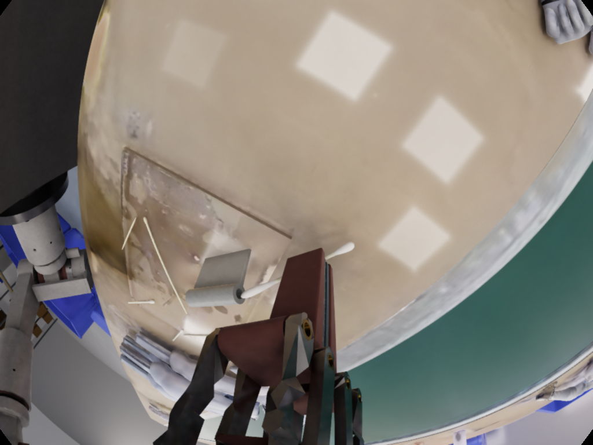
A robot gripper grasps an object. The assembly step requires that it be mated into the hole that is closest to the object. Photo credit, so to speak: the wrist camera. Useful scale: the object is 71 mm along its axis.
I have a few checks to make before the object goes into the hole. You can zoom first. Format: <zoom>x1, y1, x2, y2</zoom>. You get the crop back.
<zoom>200, 230, 300, 330</zoom>
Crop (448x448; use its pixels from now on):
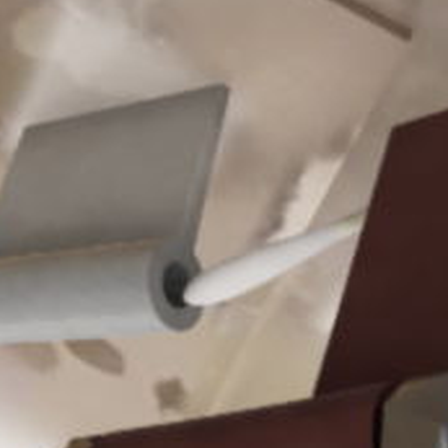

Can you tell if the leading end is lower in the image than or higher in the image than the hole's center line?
Lower

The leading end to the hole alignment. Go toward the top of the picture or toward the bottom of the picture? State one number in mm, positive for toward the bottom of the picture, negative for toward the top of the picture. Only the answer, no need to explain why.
-2
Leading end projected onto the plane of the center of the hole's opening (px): [182, 298]
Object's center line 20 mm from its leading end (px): [320, 238]
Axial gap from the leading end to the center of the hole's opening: 0 mm

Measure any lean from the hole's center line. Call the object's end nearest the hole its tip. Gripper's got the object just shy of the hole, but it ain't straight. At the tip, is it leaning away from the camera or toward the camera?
Toward
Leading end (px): [184, 298]

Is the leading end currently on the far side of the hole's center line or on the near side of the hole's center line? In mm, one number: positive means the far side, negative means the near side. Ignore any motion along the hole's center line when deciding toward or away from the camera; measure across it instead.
1
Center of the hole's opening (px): [177, 285]

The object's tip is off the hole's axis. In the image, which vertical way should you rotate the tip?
Up
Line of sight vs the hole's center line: 53°
